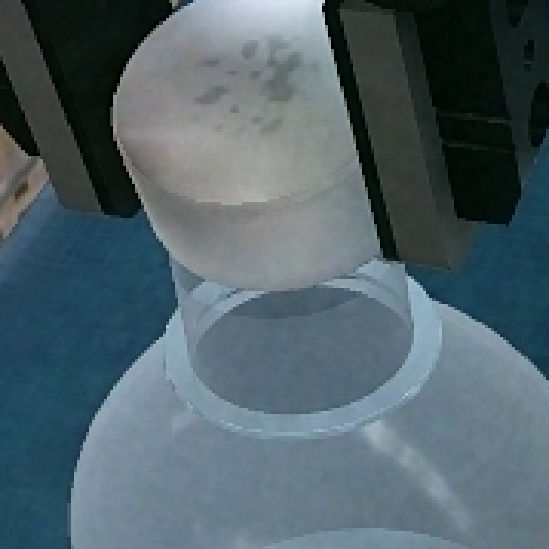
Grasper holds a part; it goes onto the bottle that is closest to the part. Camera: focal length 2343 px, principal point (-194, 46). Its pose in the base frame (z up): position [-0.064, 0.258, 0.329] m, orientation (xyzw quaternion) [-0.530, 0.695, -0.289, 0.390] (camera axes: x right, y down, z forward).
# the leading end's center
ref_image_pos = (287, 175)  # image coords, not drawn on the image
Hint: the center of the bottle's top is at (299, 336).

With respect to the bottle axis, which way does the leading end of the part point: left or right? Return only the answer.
right

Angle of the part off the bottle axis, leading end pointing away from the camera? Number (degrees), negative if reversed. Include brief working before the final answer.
If it were straight, the part would be seen about 53° from end-on
It's seen about 40° from end-on
Its upper end leans 53 - 40 = 13° towards the camera, so its leading end points away from the camera
Answer: 13

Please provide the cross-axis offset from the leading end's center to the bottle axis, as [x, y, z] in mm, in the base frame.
[4.9, 0.5, 0.0]

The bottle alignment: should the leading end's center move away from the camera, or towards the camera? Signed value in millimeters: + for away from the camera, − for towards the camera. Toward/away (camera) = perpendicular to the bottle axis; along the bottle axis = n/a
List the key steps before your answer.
Leading end at (287, 175), bottle at (299, 336)
Gap along the axis ≈ 26.4 mm
Pushed straight on, it lands at (317, 362)
Its miss has a component of 28.2 px towards the camera
Scale that way ≈ 6.01 px/mm
Offset = 28.2 / 6.01 = 4.7 mm
Answer: 4.7

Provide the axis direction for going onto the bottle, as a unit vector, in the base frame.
[0.00, 0.00, -1.00]

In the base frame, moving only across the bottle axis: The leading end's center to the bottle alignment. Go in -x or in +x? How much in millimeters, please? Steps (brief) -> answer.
Move right ≈ -1.5 mm, along [-0.21, -0.98, 0.00]
Move away from the camera ≈ 4.7 mm, along [0.98, -0.21, 0.00]
x: -1.5 × -0.21 + 4.7 × 0.98 = 4.9 mm
Answer: +x, 4.9 mm

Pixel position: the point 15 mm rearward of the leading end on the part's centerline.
(253, 85)

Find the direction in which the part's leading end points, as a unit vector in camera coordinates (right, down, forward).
[0.36, 0.64, 0.68]

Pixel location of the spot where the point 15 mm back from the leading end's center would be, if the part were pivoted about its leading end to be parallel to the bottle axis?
(268, 58)

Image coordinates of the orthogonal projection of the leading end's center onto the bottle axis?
(268, 150)

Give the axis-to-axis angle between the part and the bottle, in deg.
15°
